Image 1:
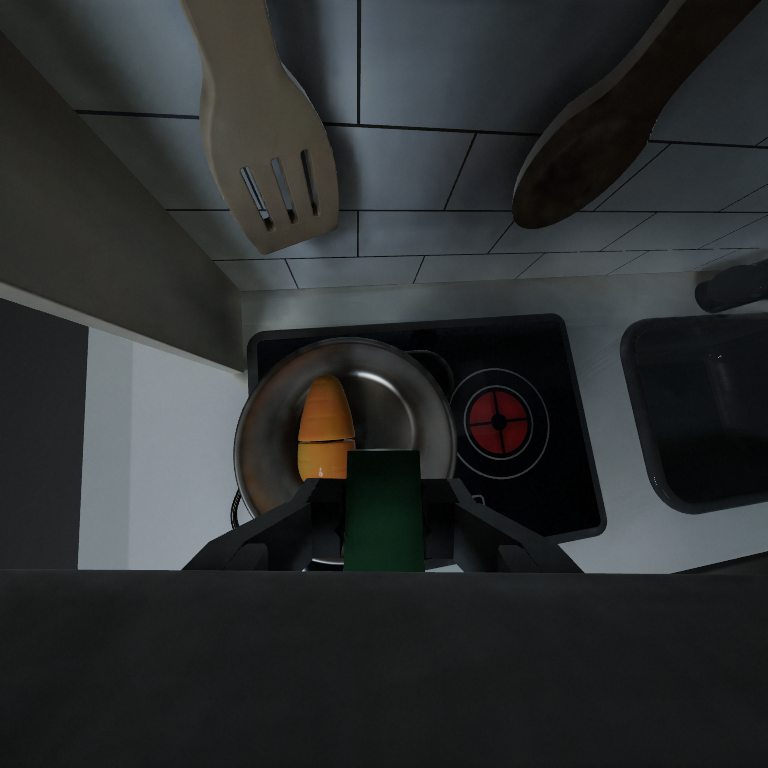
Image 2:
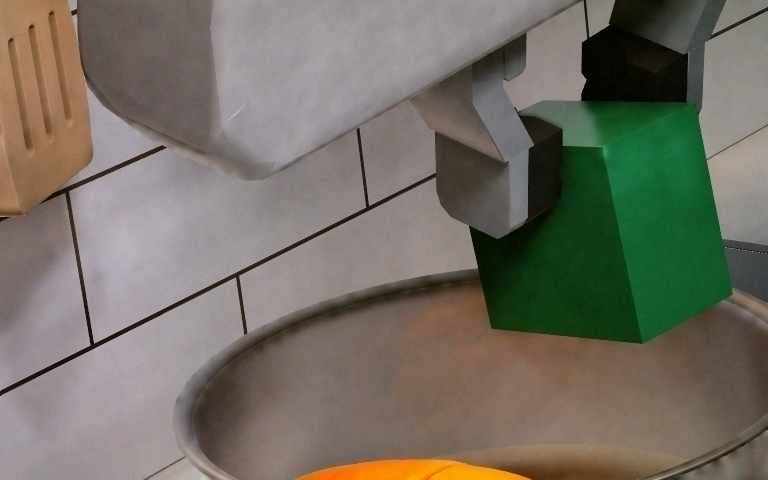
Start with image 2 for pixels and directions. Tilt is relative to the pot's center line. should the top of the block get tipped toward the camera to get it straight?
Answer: yes

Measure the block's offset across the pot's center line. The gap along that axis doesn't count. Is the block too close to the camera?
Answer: Yes.

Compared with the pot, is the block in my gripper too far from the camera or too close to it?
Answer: It's too close to the camera.

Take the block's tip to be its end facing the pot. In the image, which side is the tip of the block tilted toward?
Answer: Right

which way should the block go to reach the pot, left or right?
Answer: left

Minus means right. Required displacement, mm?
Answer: 24.3 mm
